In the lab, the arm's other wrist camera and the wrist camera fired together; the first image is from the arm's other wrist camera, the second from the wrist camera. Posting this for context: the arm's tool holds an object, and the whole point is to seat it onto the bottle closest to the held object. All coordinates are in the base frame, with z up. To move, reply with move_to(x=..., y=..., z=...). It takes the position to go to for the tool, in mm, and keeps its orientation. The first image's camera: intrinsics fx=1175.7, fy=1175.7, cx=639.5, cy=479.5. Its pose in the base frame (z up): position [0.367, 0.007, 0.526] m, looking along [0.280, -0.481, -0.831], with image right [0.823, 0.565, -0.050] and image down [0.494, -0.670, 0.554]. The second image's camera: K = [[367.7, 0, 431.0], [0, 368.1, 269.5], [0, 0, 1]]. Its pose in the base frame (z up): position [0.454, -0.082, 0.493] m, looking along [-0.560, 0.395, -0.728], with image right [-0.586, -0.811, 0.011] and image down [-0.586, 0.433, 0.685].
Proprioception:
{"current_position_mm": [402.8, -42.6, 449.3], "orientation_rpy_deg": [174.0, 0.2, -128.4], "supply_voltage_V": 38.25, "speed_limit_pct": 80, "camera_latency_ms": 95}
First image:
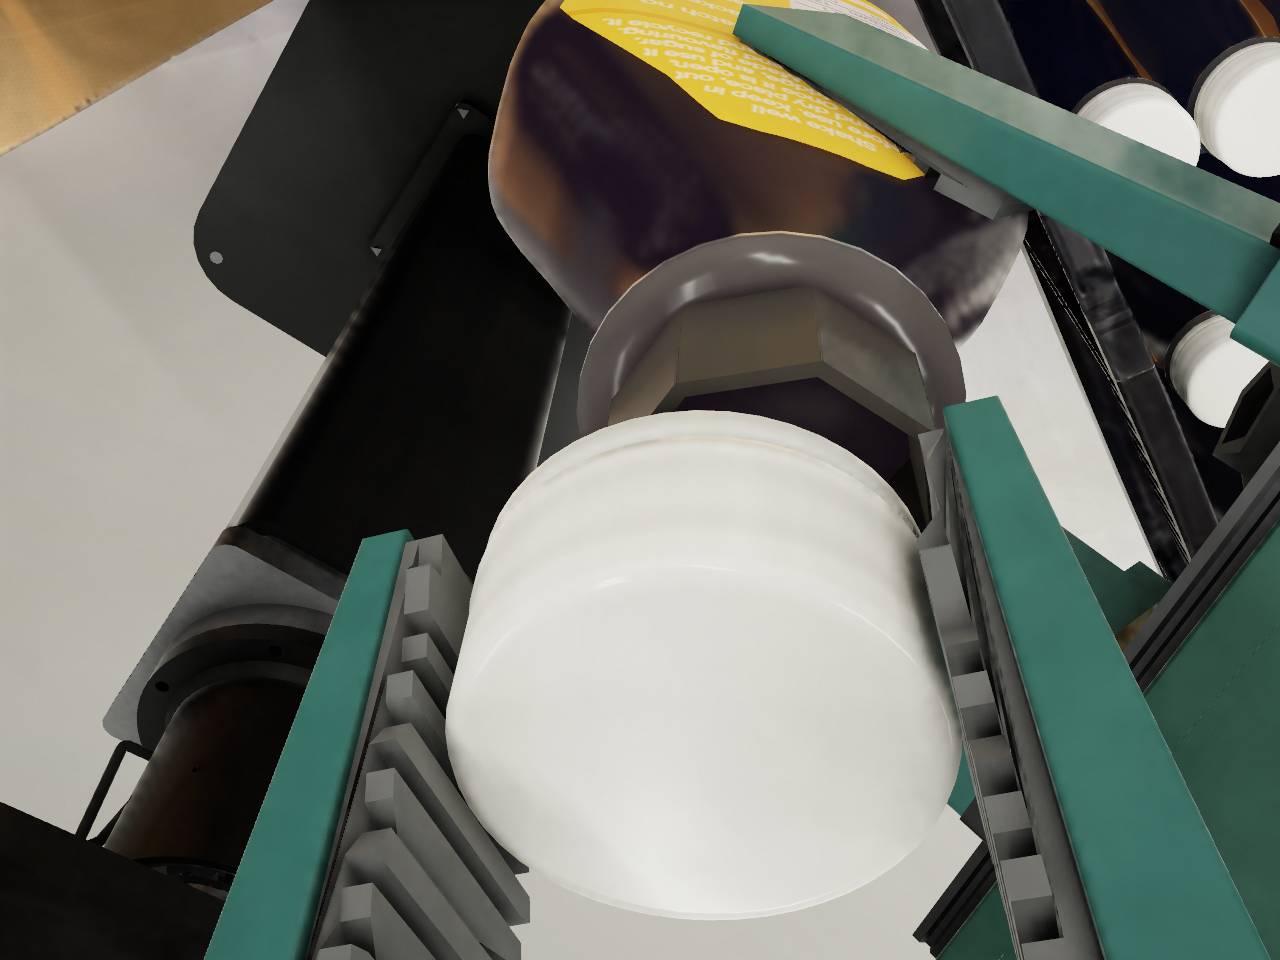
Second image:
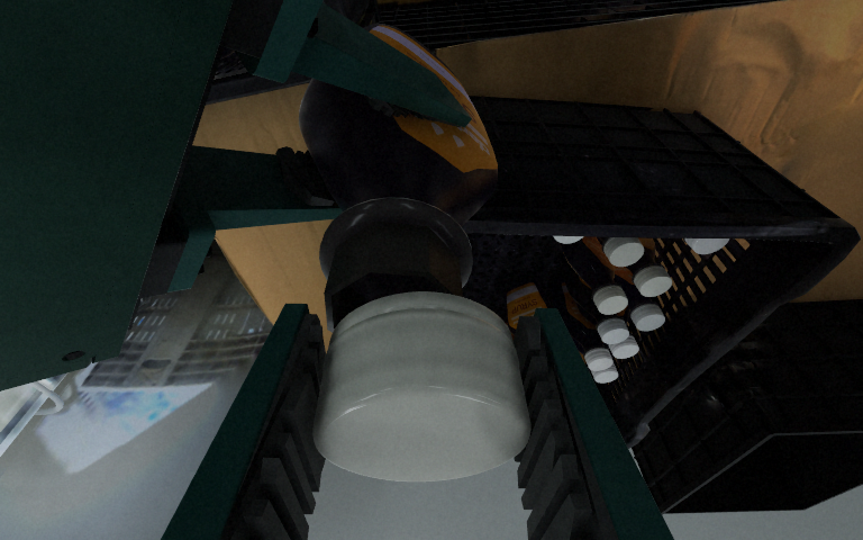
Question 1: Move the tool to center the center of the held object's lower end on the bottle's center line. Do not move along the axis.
move_to(x=406.7, y=-37.8, z=449.3)

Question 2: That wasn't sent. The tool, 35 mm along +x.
move_to(x=437.8, y=-42.6, z=449.3)
